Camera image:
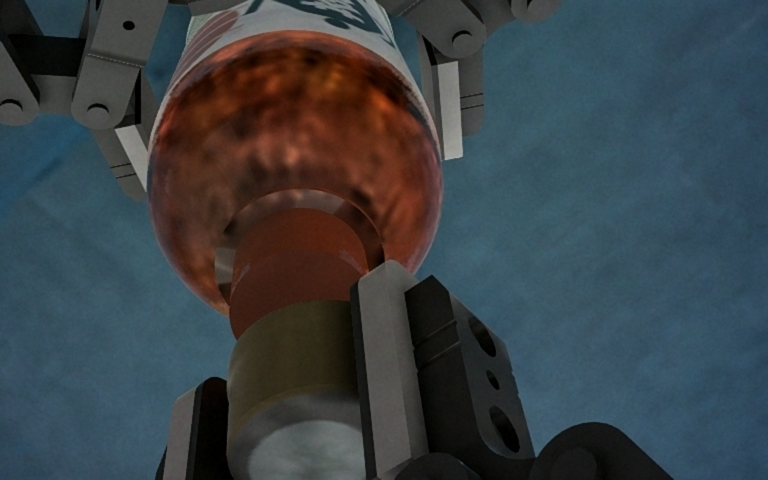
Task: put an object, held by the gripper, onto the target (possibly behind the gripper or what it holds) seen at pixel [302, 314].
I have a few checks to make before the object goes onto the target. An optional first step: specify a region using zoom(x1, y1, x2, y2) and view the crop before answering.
zoom(160, 150, 490, 480)
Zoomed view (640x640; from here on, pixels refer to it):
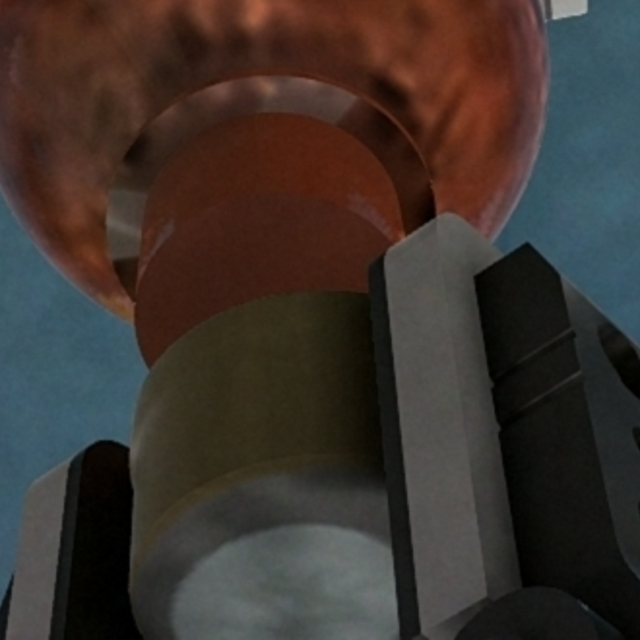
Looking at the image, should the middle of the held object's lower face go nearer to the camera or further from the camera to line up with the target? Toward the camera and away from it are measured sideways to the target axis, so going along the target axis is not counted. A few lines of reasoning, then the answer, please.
Leading end at [322, 427], target at [276, 318]
Gap along the axis ≈ 15.1 mm
Pushed straight on, it lands at [314, 331]
Its miss has a component of 16.4 px further from the camera
Scale that way ≈ 9.64 px/mm
Offset = 16.4 / 9.64 = 1.7 mm
So: nearer
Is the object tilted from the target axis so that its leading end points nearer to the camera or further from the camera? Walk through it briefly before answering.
Leading end at [322, 427]
10 mm back along its center line: [325, 522]
If it were straight, that would be at [328, 502]
The difference has a component of 21.7 px further from the camera
At about 10.51 px/mm, that's 21.7 / 10.51 = 2.1 mm
Its rear end leans asin(2.1 / 10) = 12° that way, so its leading end points nearer to the camera
So: nearer
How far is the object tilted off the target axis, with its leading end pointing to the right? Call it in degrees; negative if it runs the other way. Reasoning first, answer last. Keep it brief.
Leading end at [322, 427]
10 mm back along its center line: [325, 522]
If it were straight, that would be at [328, 502]
The difference has a component of 4.3 px to the left
At about 12.99 px/mm, that's 4.3 / 12.99 = 0.3 mm
Its rear end leans asin(0.3 / 10) = 2° that way, so its leading end points to the right
So: 2
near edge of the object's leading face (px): [313, 287]
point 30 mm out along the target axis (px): [285, 527]
